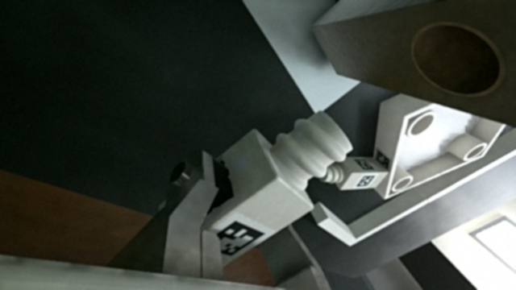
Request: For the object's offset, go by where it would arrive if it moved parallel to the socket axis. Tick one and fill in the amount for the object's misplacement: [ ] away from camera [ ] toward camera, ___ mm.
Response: Away from camera, 2.4 mm
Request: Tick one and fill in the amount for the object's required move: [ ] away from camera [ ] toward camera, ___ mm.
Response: Toward camera, 2.4 mm
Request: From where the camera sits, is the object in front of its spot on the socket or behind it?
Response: behind
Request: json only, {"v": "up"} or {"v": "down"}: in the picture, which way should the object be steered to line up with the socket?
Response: {"v": "down"}
